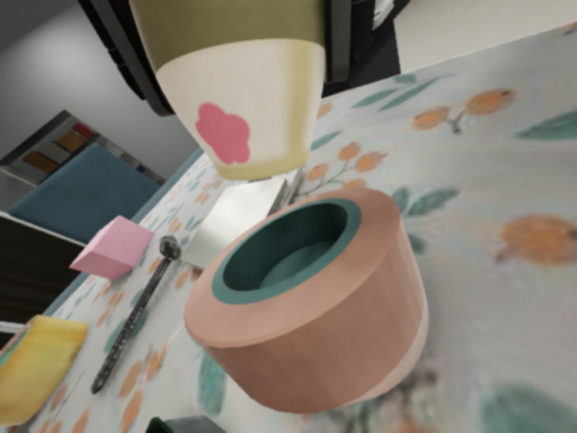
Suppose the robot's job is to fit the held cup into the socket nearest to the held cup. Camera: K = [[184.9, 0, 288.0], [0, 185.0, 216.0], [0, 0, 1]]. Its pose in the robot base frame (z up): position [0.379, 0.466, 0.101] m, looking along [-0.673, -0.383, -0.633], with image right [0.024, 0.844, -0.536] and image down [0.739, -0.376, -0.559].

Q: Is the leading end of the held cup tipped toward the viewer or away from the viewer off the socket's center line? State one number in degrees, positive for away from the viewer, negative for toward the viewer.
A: 12
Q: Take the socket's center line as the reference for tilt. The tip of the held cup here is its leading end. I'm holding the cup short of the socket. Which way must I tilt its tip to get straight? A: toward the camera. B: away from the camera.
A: A
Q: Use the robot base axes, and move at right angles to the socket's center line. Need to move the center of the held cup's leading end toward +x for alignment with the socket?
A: Yes
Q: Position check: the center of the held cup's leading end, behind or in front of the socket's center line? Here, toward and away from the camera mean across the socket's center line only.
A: Behind
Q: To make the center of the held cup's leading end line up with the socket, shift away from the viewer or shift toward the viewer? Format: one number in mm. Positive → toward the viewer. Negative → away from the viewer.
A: 11
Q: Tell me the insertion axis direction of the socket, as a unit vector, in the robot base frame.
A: [0.43, -0.04, -0.90]
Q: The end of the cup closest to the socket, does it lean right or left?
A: It leans left.
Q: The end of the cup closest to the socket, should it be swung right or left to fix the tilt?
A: It should be swung right.
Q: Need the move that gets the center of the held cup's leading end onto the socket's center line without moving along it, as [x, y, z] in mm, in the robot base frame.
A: [12.6, -3.3, 6.1]
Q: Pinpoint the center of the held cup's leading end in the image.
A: (265, 166)
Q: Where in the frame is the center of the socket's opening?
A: (282, 237)
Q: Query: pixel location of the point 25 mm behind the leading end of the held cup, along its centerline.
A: (251, 101)
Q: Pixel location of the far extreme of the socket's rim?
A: (275, 219)
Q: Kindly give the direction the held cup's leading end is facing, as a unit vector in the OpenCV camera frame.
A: [0.15, 0.87, 0.47]
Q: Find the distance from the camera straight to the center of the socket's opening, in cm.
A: 8.2 cm
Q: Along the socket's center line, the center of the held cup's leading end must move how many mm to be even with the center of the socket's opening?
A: 30 mm
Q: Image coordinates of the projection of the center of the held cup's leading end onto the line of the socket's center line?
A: (246, 176)
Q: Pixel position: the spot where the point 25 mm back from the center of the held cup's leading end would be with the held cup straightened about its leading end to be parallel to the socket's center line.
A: (234, 109)
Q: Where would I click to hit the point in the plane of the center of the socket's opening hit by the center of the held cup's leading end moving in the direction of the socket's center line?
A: (294, 220)
